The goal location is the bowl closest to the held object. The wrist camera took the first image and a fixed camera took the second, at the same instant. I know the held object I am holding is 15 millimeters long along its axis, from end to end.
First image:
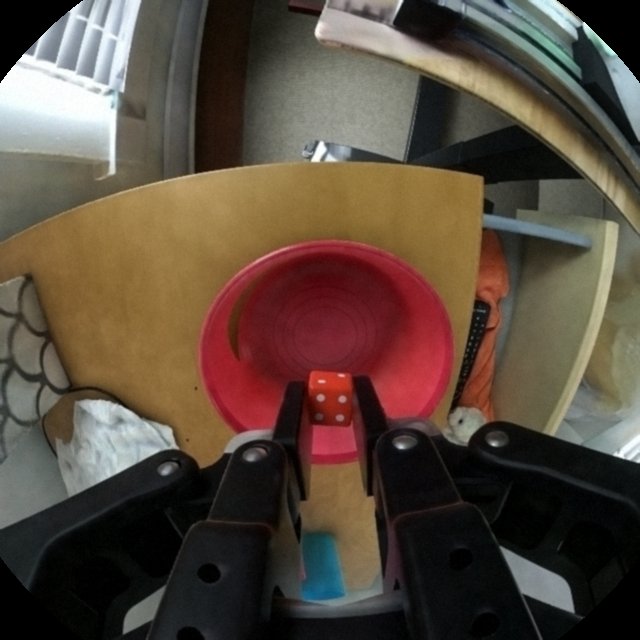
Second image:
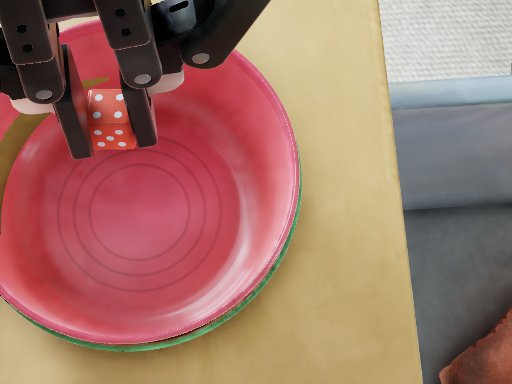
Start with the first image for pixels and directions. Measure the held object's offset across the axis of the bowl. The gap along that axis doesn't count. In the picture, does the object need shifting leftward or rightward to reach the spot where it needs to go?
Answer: It needs shifting rightward.
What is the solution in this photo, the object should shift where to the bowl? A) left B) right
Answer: B
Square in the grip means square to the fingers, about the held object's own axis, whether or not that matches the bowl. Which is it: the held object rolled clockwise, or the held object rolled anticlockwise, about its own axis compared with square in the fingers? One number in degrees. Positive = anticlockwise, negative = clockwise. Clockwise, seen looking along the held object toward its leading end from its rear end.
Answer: -10
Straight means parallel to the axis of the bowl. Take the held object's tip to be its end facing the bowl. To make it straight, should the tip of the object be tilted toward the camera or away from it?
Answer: The tip should be tilted 13° toward the camera.
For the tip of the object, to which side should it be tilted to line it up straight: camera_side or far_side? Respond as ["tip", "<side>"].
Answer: ["tip", "camera_side"]
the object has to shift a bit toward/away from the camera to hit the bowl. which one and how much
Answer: away, 8.3 mm
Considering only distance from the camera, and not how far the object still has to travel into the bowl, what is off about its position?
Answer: It is too close to the camera
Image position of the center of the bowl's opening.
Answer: (330, 380)
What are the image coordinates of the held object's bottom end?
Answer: (329, 389)
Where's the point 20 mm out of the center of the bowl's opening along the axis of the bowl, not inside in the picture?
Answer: (333, 409)
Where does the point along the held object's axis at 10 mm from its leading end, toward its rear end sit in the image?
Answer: (330, 401)
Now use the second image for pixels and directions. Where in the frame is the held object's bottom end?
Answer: (115, 132)
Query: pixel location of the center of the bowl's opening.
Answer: (126, 172)
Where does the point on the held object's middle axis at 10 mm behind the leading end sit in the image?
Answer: (111, 115)
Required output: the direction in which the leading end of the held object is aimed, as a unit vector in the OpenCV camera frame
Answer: [0.07, 0.53, 0.85]
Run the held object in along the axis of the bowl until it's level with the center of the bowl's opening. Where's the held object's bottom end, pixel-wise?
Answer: (121, 150)
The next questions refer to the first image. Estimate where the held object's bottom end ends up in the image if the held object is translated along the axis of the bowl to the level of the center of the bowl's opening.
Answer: (327, 364)
